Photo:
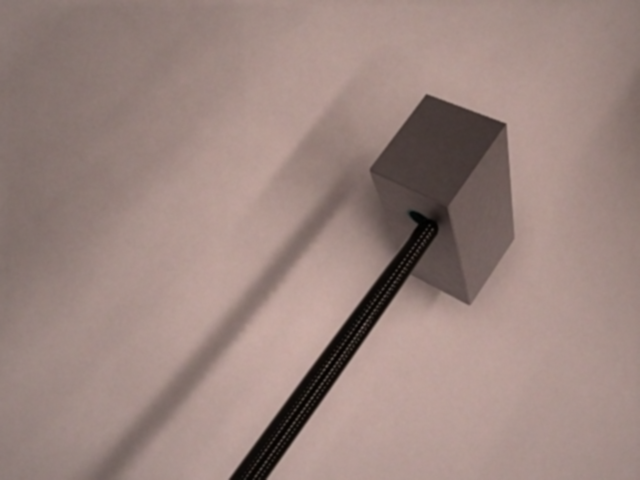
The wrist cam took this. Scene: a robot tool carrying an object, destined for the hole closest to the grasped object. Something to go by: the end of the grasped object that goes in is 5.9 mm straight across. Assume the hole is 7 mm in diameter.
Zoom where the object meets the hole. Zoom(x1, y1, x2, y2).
zoom(360, 200, 480, 320)
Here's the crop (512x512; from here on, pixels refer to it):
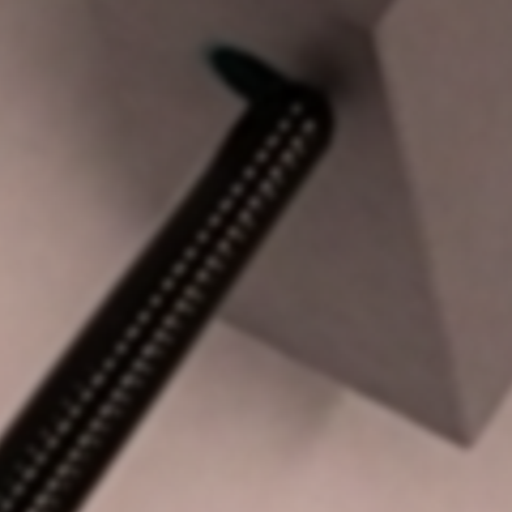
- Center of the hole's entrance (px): [258, 84]
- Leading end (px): [314, 92]
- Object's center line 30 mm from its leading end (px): [34, 483]
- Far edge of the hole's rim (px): [247, 101]
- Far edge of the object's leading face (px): [303, 106]
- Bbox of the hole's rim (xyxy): [210, 46, 308, 120]
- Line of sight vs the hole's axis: 68.9°
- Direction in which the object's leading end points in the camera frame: [0.58, -0.74, 0.33]
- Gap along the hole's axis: 0.1 mm
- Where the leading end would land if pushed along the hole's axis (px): [314, 91]
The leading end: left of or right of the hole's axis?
Right
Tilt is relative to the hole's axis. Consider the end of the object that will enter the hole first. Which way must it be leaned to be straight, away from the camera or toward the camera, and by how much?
Toward the camera, 4.4°
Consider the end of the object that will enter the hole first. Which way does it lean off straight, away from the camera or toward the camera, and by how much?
Away from the camera, 4.4°
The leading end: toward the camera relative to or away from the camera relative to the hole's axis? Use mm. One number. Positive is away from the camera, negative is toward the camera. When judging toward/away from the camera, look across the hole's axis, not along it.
-4.2
